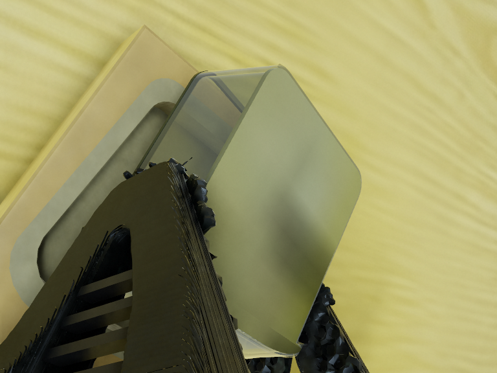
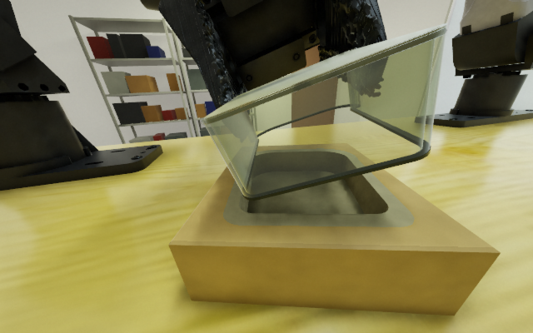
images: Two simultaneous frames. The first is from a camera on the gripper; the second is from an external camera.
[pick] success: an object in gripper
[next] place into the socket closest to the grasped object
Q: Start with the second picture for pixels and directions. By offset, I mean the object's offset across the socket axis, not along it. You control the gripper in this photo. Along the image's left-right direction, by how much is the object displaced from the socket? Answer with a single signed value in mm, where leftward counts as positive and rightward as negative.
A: -2.4 mm
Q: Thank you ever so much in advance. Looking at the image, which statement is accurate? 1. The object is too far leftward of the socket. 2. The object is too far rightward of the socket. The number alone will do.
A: 2
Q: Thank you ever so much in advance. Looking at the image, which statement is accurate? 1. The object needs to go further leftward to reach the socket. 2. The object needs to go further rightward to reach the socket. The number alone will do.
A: 1
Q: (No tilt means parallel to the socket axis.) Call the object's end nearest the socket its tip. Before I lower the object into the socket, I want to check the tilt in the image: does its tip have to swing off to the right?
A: No
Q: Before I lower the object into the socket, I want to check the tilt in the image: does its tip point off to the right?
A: Yes
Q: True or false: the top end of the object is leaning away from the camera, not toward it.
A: False
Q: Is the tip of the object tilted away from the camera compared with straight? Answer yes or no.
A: yes
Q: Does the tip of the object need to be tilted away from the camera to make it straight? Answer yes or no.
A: no
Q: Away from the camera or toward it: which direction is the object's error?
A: Toward the camera.
